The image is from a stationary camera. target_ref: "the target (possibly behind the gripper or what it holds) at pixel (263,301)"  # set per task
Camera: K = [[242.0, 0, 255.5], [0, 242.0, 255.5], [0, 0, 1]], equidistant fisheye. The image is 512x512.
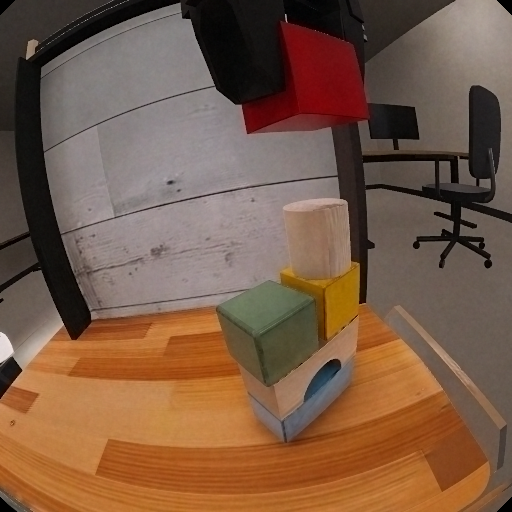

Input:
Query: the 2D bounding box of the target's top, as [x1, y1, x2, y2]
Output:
[213, 277, 317, 335]

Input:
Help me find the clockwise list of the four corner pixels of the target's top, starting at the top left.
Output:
(213, 304), (269, 277), (317, 295), (255, 335)

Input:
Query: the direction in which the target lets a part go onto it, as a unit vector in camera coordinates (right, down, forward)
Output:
[0.16, 0.93, 0.34]

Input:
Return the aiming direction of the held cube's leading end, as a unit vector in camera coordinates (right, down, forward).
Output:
[0.17, 0.92, 0.35]

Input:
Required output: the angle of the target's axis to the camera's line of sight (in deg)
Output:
59 degrees

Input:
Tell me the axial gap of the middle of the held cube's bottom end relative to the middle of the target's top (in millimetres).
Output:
61.7 mm

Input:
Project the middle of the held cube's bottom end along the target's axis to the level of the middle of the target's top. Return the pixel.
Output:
(325, 292)

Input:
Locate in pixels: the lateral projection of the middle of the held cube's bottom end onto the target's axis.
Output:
(234, 134)

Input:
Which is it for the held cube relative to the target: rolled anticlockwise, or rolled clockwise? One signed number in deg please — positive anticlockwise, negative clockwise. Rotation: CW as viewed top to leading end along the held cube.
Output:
-7

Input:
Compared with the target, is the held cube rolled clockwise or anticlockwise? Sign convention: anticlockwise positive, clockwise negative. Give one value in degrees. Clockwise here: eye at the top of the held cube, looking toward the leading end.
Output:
-7

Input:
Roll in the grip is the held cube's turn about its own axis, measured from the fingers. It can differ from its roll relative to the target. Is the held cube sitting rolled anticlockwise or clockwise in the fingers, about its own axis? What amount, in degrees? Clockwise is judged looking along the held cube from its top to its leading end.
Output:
clockwise, 7 degrees
